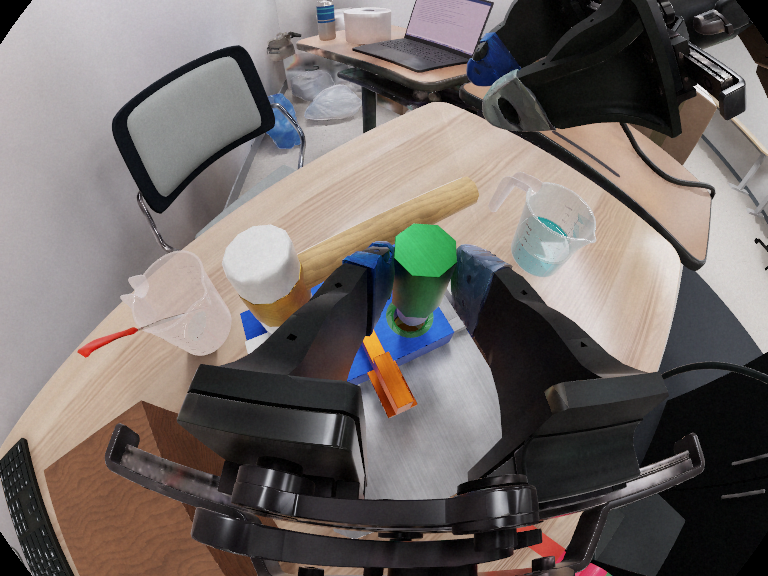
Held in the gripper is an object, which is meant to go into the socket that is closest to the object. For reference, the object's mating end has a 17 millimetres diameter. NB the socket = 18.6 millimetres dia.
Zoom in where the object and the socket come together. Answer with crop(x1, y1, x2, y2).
crop(340, 210, 490, 360)
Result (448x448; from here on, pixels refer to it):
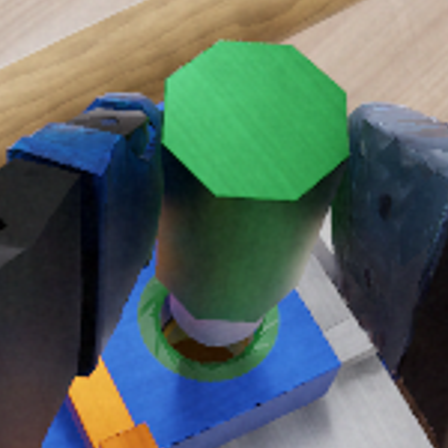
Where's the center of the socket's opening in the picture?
[208, 315]
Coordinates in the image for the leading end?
[216, 308]
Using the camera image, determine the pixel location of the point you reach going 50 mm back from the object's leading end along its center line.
[245, 171]
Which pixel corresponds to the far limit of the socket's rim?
[216, 270]
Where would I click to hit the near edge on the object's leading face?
[209, 347]
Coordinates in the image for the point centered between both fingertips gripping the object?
[245, 105]
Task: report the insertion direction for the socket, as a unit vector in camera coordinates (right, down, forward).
[0.00, 0.51, 0.86]
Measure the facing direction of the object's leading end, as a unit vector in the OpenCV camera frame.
[0.01, 0.43, 0.90]
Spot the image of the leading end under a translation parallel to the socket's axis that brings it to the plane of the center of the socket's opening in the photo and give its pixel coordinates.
[212, 331]
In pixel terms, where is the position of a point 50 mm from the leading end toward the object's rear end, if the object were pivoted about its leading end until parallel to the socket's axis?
[246, 140]
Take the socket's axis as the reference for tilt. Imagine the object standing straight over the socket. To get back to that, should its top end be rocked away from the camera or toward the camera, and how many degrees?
Away from the camera, 6 degrees.
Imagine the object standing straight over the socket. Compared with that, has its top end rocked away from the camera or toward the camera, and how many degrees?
Toward the camera, 6 degrees.
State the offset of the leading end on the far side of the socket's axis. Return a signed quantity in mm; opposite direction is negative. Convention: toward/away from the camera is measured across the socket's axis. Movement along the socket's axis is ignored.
-3
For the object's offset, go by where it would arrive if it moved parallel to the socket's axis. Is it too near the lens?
Yes
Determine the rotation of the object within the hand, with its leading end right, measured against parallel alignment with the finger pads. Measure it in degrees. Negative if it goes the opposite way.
0
